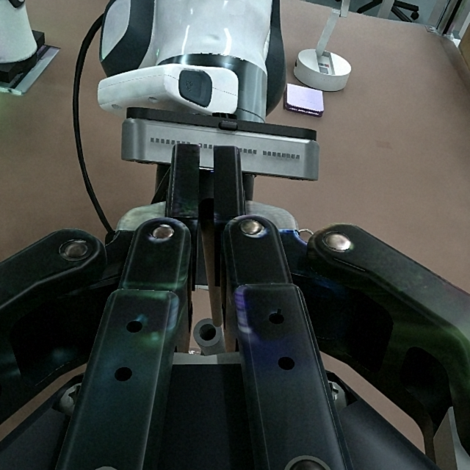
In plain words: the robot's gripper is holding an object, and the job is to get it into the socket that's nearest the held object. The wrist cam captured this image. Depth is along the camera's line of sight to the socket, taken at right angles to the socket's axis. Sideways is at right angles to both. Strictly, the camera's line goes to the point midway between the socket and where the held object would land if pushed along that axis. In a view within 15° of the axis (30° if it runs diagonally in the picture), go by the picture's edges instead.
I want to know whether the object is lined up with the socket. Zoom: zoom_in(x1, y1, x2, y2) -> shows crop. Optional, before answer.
zoom_in(170, 270, 270, 370)
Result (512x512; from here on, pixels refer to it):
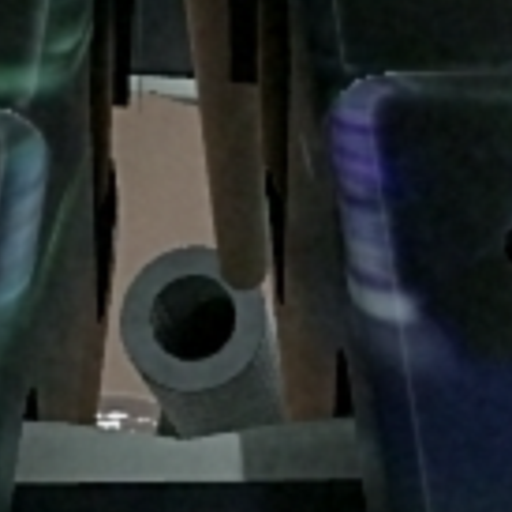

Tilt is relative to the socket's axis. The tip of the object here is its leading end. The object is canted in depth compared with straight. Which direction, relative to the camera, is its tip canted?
Away from the camera

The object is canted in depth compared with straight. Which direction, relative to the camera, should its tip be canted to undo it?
Toward the camera

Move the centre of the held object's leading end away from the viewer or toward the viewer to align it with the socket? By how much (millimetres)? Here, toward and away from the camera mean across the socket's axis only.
5.7 mm away

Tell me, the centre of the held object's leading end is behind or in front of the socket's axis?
in front
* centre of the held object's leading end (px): (243,266)
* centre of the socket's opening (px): (192,317)
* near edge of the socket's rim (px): (211,356)
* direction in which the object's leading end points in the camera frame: [-0.02, 0.31, 0.95]
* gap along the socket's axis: 29.9 mm
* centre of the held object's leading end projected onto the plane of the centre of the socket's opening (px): (270,327)
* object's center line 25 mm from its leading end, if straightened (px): (217,205)
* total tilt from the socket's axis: 8 deg
